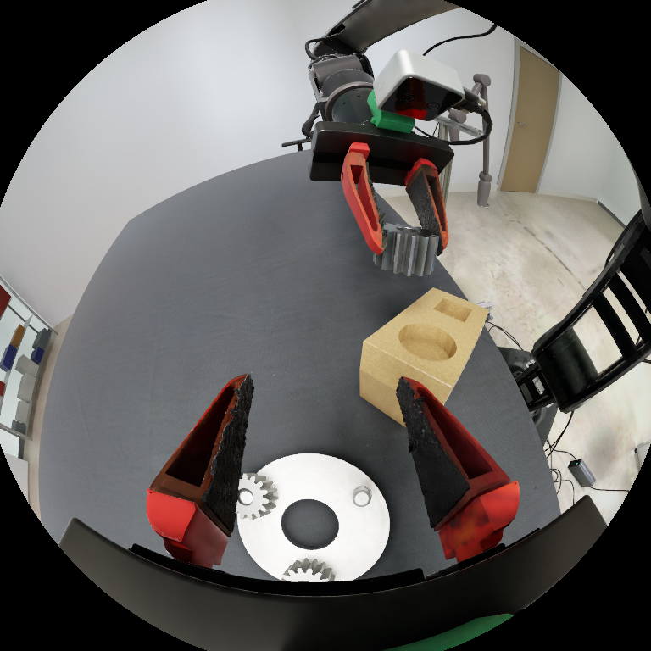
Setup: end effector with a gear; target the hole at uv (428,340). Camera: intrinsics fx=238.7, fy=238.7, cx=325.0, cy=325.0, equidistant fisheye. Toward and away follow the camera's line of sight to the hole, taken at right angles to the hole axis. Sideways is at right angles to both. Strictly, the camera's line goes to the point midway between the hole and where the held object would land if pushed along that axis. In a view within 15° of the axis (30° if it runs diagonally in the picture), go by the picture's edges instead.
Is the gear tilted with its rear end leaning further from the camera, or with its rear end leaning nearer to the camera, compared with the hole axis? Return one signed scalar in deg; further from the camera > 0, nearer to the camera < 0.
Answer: -0.9

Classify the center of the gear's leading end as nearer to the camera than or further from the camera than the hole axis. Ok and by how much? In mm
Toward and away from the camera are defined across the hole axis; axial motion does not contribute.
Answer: Further, 17.0 mm

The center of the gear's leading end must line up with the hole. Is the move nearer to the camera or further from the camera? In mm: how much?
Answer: Nearer, 17.0 mm

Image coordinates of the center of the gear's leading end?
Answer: [403, 264]

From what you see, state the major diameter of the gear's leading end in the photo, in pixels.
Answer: 61 px

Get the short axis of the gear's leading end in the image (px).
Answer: 19 px

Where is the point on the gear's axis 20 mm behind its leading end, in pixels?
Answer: [406, 236]

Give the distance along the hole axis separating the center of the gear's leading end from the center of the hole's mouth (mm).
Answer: 44.6 mm

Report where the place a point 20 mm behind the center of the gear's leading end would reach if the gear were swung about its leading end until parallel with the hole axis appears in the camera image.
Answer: [406, 236]

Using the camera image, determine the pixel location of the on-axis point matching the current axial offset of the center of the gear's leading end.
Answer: [443, 281]

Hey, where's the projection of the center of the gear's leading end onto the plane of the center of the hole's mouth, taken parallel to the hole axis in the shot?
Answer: [394, 319]
